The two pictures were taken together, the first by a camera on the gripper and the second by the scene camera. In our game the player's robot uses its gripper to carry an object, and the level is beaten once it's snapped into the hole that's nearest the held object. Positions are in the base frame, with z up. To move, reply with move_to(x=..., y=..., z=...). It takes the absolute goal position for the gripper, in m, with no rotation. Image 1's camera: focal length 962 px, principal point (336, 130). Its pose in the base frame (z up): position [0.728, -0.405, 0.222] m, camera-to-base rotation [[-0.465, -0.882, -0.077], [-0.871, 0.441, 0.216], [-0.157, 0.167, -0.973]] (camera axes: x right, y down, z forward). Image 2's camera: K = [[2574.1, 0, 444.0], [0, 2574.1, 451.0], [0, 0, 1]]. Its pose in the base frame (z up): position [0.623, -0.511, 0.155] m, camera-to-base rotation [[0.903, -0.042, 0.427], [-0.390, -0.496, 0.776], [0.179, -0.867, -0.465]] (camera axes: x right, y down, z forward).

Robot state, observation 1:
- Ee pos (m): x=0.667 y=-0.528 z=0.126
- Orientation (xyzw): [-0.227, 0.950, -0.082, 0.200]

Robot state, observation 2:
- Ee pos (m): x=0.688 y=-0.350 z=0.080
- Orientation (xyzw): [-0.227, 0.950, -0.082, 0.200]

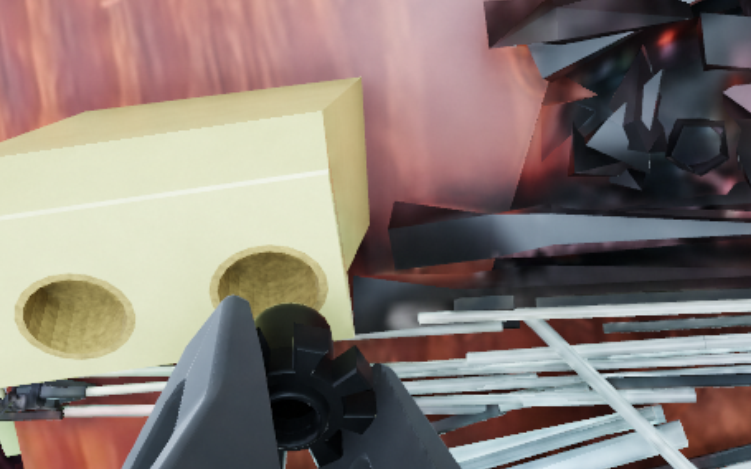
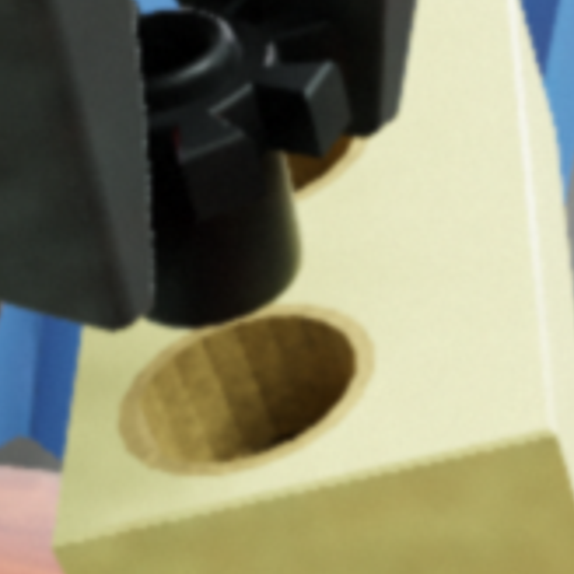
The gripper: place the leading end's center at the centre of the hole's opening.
move_to(x=0.693, y=-0.346, z=0.069)
